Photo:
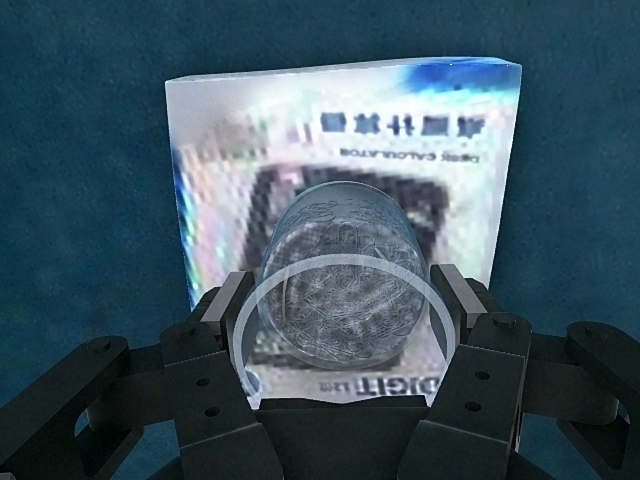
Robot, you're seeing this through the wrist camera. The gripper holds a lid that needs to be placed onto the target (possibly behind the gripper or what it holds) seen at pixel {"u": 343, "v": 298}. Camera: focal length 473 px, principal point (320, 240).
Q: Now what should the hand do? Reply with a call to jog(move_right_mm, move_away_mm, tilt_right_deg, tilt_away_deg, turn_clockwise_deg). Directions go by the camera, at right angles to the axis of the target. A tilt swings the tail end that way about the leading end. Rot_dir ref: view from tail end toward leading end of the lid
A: jog(0.2, 0.2, 0, -2, 0)
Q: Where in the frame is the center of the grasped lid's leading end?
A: (343, 339)
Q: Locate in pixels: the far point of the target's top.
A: (343, 372)
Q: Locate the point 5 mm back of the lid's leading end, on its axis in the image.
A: (343, 351)
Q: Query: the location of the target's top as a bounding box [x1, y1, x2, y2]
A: [254, 215, 432, 371]
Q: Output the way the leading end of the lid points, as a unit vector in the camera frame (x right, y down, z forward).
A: [0.03, -0.41, 0.91]
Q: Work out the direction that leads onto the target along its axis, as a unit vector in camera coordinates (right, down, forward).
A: [0.04, -0.38, 0.92]
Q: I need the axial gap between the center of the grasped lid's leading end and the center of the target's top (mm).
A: 23.7 mm
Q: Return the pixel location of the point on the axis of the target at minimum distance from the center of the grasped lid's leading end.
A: (343, 340)
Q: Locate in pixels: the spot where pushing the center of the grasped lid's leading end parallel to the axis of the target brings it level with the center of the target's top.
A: (342, 298)
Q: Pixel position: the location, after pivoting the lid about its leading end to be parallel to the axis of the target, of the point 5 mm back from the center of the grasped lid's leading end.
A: (343, 350)
